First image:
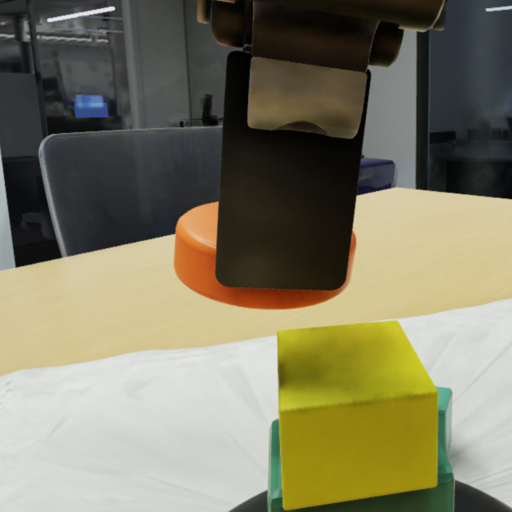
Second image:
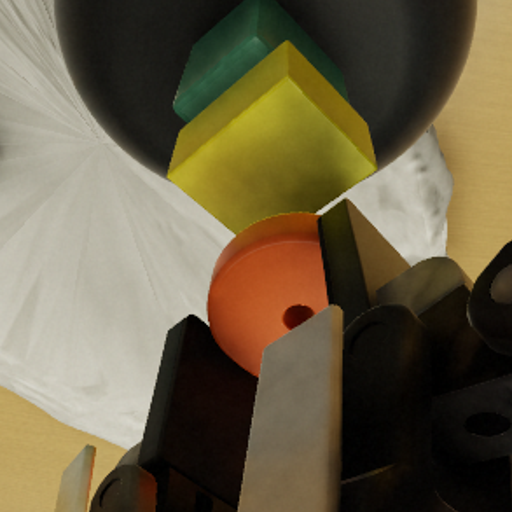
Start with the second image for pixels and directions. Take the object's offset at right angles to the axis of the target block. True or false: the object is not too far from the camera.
False
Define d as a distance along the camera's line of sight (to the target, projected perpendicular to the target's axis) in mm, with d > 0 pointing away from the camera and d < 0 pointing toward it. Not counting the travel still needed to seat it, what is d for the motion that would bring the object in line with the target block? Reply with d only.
-16.8
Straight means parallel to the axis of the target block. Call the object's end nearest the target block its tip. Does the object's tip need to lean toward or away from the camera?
It needs to lean toward the camera.
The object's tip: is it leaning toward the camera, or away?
away
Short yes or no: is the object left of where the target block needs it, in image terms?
No
